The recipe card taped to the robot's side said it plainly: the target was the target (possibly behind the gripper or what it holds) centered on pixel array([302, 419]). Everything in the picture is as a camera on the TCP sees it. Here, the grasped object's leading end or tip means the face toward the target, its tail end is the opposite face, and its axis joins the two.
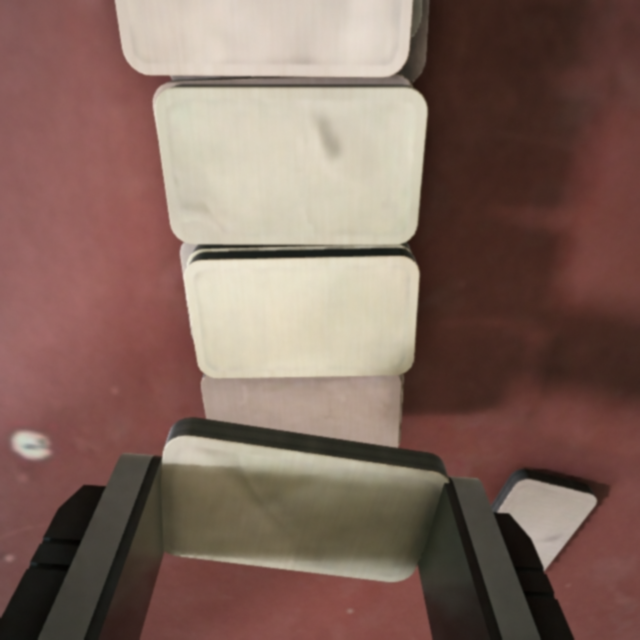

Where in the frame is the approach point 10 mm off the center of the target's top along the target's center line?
[301, 446]

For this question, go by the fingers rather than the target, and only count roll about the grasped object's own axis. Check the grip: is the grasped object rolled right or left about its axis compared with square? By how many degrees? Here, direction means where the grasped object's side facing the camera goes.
Right, 6°

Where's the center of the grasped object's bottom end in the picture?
[299, 494]

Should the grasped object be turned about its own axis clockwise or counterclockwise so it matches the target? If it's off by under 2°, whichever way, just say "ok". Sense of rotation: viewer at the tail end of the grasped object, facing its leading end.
Counterclockwise

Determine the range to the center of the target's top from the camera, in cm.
13.7 cm

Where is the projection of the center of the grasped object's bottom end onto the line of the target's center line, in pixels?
[295, 538]

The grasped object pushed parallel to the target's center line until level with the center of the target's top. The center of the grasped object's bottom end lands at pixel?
[306, 380]

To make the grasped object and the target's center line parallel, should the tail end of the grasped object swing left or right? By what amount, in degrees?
Left, 1°

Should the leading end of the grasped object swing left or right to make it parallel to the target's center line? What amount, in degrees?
Right, 1°

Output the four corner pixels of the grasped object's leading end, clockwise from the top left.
[171, 412], [451, 455], [405, 562], [160, 531]

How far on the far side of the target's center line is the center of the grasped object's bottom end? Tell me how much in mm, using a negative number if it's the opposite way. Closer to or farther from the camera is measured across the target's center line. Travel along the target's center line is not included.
-11

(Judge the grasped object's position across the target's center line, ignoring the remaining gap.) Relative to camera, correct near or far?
Far
